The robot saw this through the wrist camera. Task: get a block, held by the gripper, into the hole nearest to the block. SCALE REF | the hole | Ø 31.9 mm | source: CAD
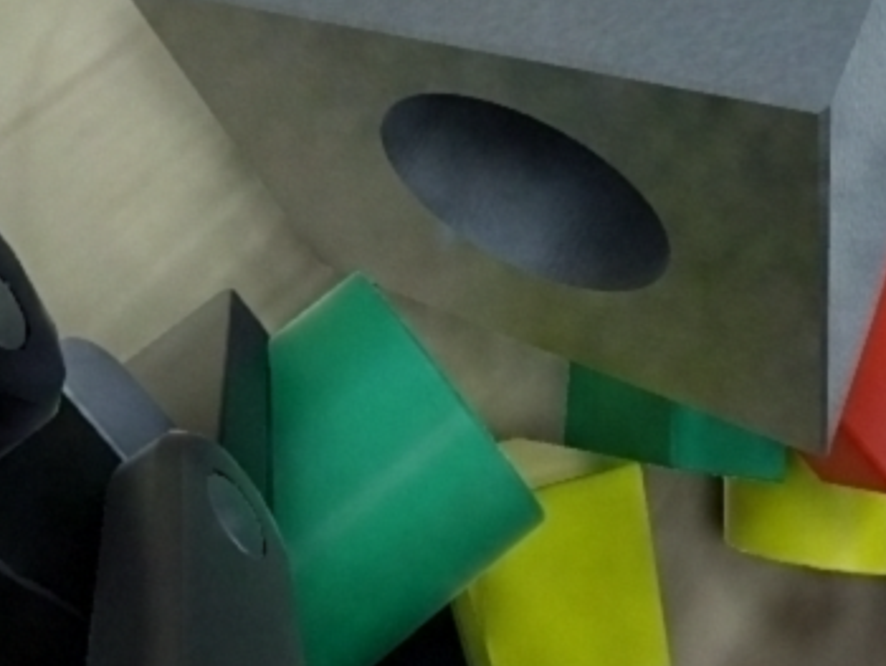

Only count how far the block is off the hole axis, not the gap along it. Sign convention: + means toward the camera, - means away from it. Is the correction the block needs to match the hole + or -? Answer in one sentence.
The correction is +.
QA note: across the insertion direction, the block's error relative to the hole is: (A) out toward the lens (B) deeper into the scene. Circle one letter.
B
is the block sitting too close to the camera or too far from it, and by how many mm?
too far from the camera, 8.4 mm
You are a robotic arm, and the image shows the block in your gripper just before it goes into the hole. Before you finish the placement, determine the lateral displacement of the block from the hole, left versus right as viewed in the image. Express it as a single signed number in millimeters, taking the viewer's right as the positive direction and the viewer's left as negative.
+3.3 mm
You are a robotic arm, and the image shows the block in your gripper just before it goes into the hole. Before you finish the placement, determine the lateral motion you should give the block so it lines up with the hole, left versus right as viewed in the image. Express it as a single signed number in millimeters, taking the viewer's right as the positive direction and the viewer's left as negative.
-3.3 mm
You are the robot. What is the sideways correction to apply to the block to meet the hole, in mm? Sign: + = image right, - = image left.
-3.3 mm
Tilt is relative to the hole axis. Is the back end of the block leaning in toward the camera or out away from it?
away
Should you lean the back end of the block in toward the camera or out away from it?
toward
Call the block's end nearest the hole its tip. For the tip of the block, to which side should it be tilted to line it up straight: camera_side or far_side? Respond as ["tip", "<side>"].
["tip", "far_side"]
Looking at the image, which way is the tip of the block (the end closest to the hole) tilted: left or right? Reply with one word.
right
